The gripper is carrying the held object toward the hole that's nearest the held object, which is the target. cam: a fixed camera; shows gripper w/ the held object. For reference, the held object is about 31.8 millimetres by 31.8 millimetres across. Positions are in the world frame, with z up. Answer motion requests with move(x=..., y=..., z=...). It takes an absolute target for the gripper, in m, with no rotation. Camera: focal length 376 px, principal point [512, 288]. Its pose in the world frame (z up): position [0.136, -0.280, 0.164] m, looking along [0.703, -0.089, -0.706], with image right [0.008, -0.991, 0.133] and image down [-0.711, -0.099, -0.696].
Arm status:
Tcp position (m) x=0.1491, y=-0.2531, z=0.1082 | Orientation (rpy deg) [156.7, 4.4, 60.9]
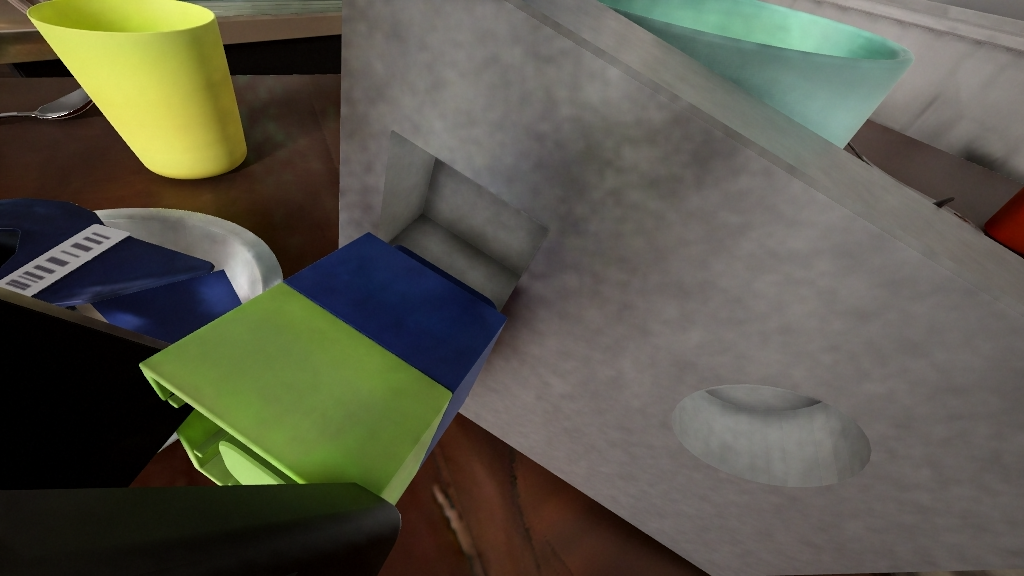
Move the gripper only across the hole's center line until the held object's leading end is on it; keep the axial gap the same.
move(x=0.1497, y=-0.2518, z=0.1223)
